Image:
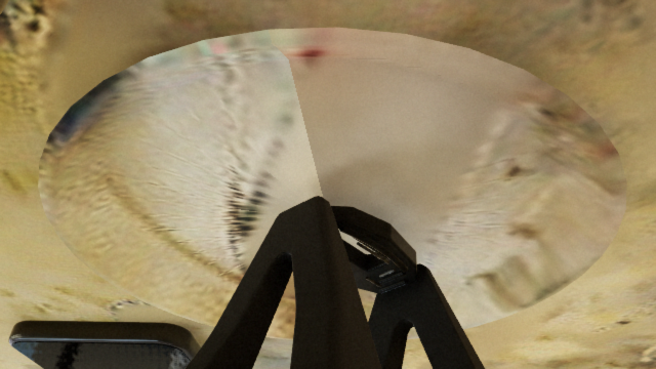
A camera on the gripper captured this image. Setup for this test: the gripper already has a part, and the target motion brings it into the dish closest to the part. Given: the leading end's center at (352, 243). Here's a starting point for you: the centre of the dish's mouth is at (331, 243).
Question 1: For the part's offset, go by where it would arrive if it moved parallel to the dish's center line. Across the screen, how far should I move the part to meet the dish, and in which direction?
5.7 mm to the left
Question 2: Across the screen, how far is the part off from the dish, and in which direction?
5.7 mm to the right
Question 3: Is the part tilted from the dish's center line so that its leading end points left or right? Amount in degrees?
0°
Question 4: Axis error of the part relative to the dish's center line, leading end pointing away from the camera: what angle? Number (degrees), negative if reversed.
0
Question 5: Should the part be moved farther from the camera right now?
Yes
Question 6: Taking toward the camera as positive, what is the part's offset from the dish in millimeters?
3.5 mm
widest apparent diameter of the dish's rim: 533 px
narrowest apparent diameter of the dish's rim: 287 px
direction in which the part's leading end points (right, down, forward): [0.05, -0.80, 0.59]
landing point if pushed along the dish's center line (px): (353, 237)
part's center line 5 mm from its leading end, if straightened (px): (352, 260)
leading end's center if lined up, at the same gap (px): (331, 248)
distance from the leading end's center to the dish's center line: 6.7 mm
